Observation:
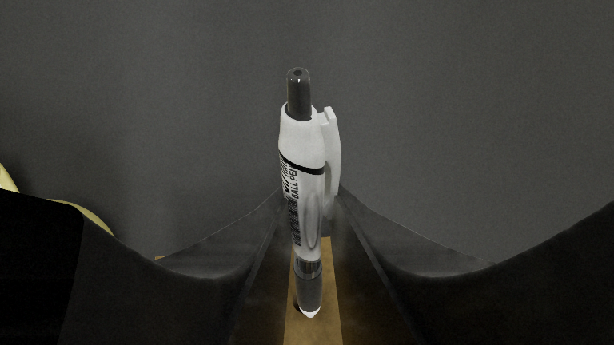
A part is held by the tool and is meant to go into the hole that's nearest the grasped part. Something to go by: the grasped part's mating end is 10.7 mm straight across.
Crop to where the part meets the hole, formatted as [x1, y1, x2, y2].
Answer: [250, 245, 350, 345]
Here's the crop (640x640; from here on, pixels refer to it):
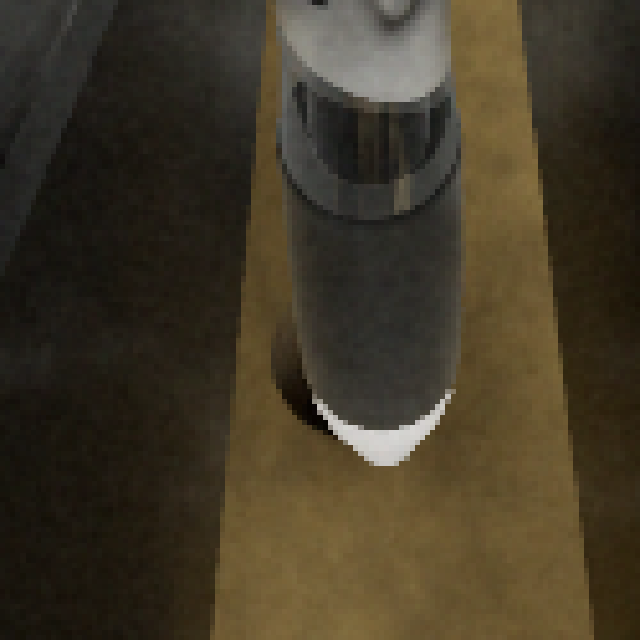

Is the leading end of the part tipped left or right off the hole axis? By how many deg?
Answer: left, 1°

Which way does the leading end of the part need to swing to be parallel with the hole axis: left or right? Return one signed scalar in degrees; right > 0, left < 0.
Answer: 1

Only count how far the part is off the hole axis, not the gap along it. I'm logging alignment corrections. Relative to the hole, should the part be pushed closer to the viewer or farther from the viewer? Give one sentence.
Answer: It should be pushed farther from the viewer.

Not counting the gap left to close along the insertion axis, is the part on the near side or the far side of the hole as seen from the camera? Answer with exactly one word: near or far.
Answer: near
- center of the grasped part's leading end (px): (385, 439)
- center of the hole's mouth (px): (357, 352)
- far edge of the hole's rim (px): (347, 269)
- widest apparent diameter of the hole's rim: 174 px
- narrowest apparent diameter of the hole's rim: 170 px
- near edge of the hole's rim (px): (368, 439)
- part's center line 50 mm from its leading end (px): (371, 161)
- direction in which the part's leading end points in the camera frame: [0.02, 0.61, 0.79]
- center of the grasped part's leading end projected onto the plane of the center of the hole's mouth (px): (385, 440)
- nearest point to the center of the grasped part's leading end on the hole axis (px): (357, 352)
